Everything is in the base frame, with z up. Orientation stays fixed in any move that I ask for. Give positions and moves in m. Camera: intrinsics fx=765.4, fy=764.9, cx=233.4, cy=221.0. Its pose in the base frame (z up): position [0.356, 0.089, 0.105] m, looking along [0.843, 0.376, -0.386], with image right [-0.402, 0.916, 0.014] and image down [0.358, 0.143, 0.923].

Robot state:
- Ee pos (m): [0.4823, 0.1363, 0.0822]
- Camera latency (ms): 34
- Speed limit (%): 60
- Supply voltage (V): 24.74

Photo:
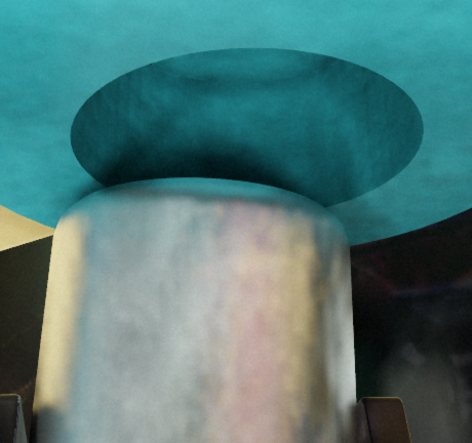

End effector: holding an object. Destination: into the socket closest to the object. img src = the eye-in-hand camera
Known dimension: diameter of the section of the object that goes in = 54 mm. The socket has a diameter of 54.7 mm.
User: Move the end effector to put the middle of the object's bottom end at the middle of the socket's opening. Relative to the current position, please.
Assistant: [-0.0240, -0.0022, -0.0022]
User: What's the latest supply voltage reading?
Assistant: 24.74 V
